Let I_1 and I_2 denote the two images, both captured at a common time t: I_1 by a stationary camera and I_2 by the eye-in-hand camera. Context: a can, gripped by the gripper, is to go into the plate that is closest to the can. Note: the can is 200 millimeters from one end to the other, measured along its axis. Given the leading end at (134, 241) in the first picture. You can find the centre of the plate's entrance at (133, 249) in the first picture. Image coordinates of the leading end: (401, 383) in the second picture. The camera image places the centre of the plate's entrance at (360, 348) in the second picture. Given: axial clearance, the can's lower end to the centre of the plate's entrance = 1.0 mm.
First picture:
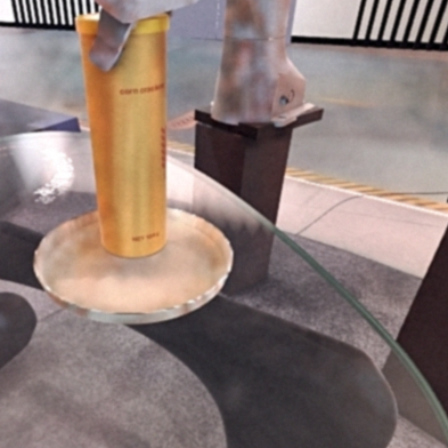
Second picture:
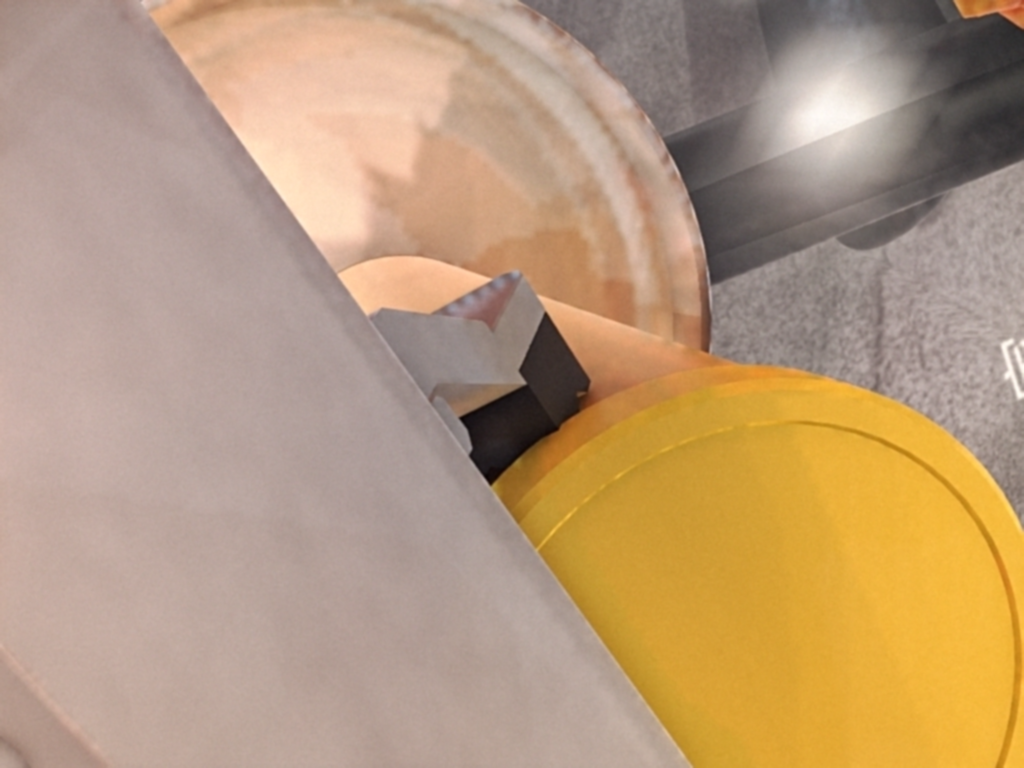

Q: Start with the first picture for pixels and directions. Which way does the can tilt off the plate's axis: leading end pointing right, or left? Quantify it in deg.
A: 0°
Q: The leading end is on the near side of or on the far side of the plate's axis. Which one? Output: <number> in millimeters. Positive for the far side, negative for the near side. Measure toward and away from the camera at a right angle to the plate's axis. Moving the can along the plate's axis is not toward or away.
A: 14.0
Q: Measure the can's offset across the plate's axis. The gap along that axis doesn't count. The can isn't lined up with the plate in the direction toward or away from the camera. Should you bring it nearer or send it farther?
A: Nearer
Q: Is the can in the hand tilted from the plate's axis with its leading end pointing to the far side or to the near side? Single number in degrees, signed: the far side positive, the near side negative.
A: 0
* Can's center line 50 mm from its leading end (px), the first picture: (132, 197)
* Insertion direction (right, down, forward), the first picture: [0.01, 0.80, 0.60]
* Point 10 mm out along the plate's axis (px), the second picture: (366, 354)
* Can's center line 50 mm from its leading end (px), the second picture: (441, 421)
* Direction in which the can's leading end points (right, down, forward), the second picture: [-0.27, -0.17, 0.95]
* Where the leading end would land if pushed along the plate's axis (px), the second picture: (400, 382)
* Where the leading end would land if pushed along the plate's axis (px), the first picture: (134, 242)
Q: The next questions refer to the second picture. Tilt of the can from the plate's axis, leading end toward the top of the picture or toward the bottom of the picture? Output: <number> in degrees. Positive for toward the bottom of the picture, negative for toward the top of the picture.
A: 0
